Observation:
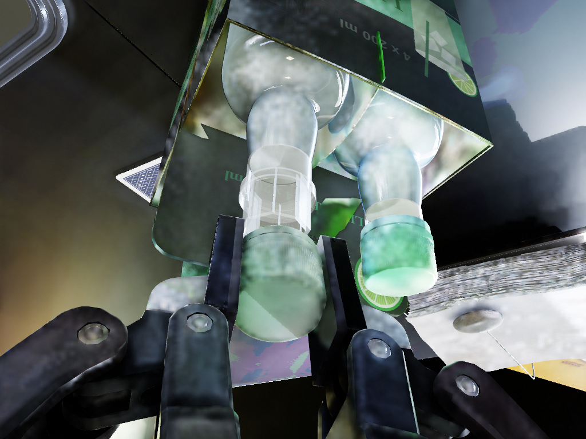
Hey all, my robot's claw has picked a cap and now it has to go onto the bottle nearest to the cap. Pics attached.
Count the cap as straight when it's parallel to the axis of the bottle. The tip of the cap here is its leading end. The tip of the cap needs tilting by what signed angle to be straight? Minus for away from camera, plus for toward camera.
+24°
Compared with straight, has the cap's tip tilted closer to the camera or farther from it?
Farther from the camera.
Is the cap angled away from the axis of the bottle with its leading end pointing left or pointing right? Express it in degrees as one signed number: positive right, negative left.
-3
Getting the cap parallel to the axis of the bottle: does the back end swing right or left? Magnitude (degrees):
left, 3°
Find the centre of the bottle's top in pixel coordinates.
[275, 230]
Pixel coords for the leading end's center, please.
[276, 260]
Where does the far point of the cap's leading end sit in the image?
[275, 293]
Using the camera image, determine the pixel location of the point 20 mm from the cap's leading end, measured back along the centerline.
[277, 310]
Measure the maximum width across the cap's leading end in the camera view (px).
87 px
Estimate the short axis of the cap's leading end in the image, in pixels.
68 px
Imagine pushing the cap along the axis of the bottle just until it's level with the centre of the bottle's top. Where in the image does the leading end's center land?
[278, 231]
